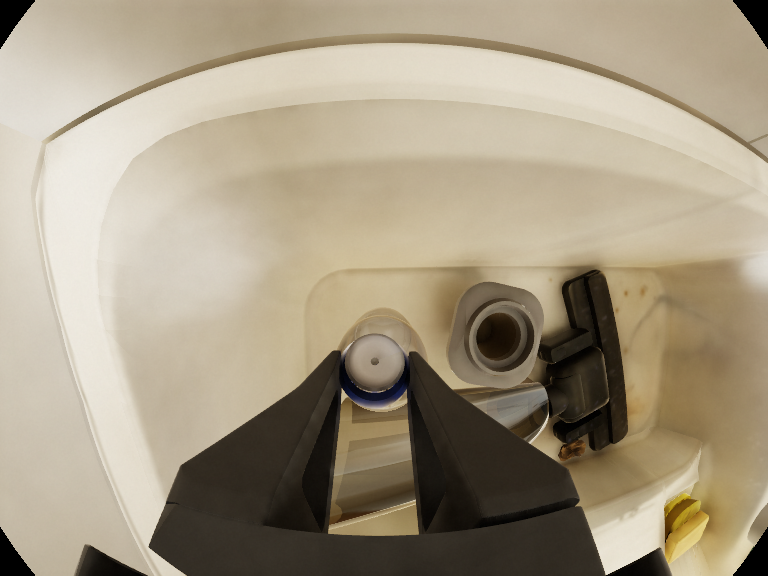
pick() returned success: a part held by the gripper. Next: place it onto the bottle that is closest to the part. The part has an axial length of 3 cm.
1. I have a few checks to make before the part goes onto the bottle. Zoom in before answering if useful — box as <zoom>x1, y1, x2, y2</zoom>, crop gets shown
<zoom>260, 300, 470, 510</zoom>
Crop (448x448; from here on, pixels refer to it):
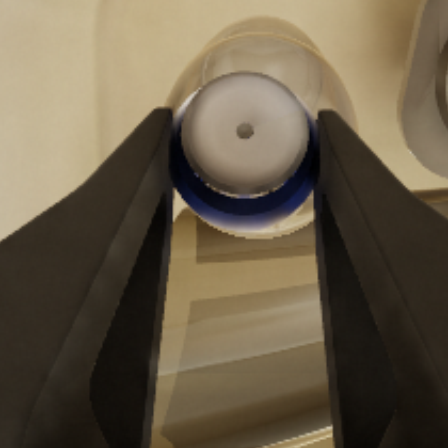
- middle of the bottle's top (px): [256, 192]
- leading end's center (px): [244, 161]
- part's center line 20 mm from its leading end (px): [244, 143]
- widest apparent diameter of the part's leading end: 142 px
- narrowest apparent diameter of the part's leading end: 137 px
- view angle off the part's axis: 8°
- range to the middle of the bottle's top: 14.3 cm
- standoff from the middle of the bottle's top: 15.8 mm
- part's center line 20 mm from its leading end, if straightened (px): [240, 194]
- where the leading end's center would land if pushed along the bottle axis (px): [246, 142]
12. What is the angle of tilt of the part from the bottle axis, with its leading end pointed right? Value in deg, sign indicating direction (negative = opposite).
0
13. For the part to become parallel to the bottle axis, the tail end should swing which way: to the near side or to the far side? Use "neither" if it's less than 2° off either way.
far side
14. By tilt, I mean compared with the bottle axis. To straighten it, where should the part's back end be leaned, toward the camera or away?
It should be leaned away from the camera.
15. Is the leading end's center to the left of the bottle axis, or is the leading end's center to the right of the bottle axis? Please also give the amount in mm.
left, 2.8 mm
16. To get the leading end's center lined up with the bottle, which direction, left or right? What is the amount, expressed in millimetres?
right, 2.8 mm
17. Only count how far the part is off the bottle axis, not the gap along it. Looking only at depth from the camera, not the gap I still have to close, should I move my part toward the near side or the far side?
Toward the far side.
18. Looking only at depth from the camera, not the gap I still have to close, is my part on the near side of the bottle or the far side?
It's on the near side.
